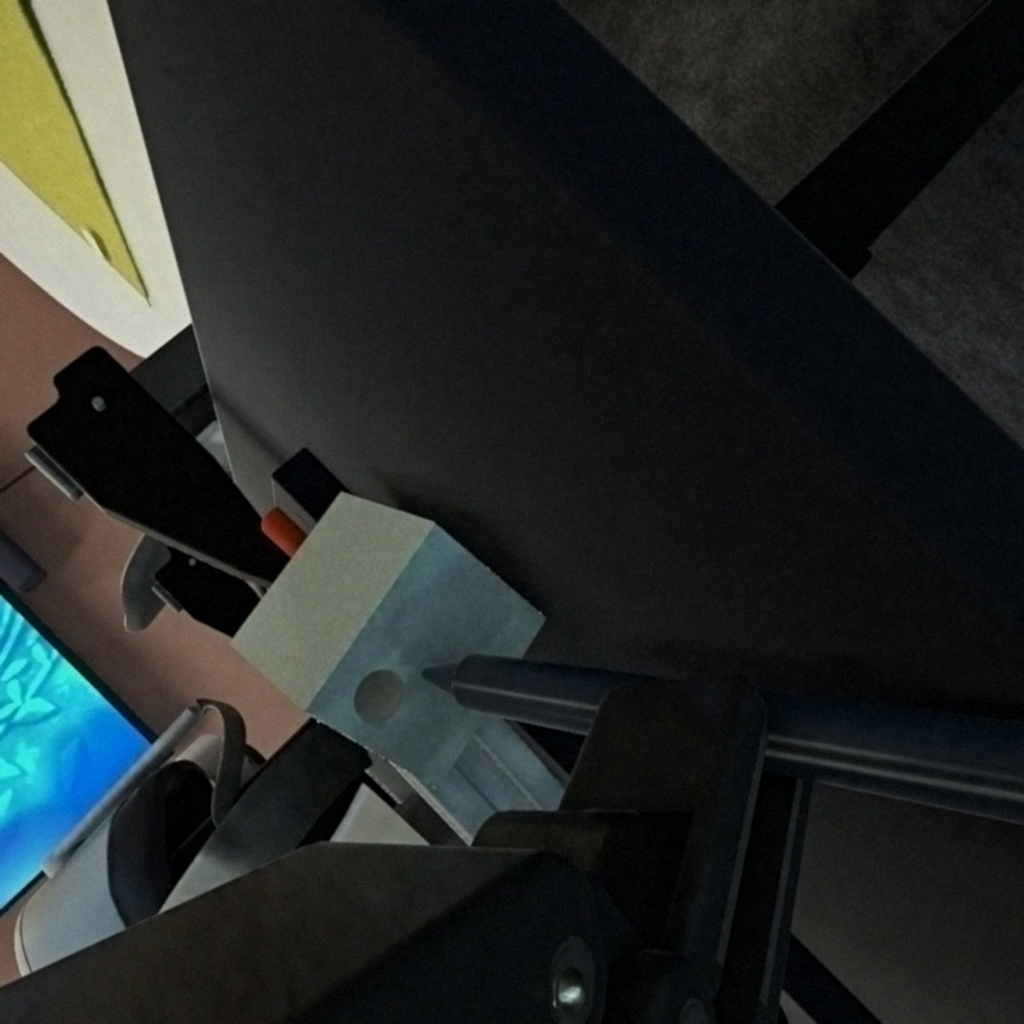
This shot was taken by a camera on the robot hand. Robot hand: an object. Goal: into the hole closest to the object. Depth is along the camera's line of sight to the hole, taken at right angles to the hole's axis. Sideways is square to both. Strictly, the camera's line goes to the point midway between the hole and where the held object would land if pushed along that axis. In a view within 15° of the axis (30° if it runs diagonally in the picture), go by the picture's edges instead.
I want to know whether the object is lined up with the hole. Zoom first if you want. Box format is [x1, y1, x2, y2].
[340, 540, 640, 840]
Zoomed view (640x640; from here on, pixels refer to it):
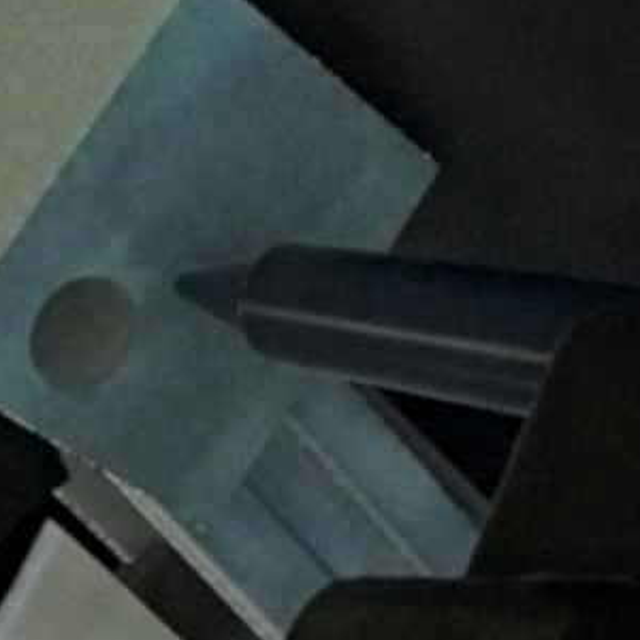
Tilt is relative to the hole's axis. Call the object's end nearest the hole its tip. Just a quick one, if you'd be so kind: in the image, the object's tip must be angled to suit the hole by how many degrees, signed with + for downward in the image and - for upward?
-13.4°
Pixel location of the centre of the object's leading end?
(180, 285)
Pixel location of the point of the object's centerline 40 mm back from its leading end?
(520, 341)
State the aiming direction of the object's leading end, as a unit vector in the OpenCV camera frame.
[-0.69, 0.04, 0.73]
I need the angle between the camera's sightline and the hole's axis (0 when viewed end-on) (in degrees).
34.1°
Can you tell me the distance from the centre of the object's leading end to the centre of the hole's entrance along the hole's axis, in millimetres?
9.4 mm
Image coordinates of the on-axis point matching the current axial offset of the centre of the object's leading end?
(132, 369)
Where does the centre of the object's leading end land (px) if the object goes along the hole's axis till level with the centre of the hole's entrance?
(130, 253)
